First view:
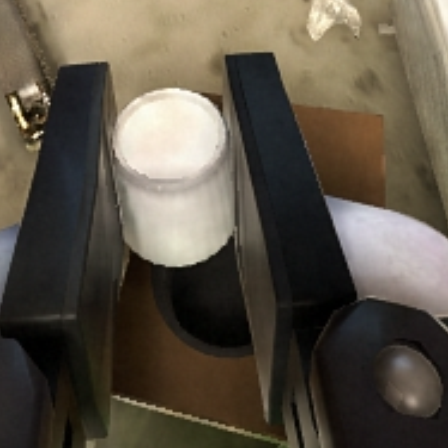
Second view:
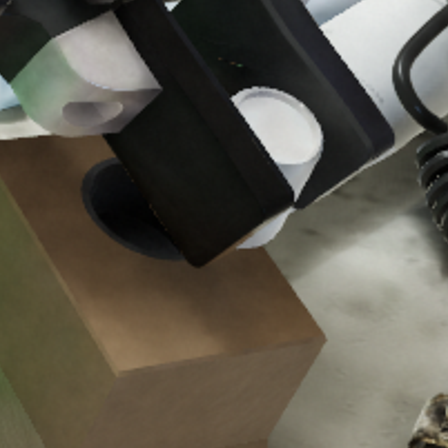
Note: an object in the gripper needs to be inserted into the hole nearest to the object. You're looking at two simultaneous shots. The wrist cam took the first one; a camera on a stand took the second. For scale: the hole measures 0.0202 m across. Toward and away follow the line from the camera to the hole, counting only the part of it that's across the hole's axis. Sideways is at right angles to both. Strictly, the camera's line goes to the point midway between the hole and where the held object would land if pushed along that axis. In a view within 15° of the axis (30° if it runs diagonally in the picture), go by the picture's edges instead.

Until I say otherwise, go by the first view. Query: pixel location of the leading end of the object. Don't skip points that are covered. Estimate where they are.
[176, 206]

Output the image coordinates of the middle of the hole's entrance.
[226, 269]

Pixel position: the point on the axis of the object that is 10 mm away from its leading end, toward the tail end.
[173, 172]

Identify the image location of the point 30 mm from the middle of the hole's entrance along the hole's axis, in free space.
[206, 193]

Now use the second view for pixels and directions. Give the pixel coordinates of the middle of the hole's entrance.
[150, 207]

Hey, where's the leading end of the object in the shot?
[225, 201]

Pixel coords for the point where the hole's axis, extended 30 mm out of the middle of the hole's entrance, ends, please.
[221, 65]

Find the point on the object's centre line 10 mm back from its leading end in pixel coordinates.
[250, 163]

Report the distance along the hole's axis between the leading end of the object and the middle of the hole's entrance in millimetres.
5.9 mm

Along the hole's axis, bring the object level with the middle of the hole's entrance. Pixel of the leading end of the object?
[211, 228]

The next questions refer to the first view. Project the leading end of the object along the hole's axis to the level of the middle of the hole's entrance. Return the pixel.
[182, 220]

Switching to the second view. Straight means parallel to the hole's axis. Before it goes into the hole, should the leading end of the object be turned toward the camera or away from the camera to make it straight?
toward

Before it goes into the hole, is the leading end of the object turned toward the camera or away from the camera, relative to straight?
away

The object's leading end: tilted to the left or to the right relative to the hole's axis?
Left

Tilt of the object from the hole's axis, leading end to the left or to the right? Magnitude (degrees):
3 degrees left

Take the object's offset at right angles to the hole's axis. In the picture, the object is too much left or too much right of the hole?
Too much right

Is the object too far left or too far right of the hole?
right
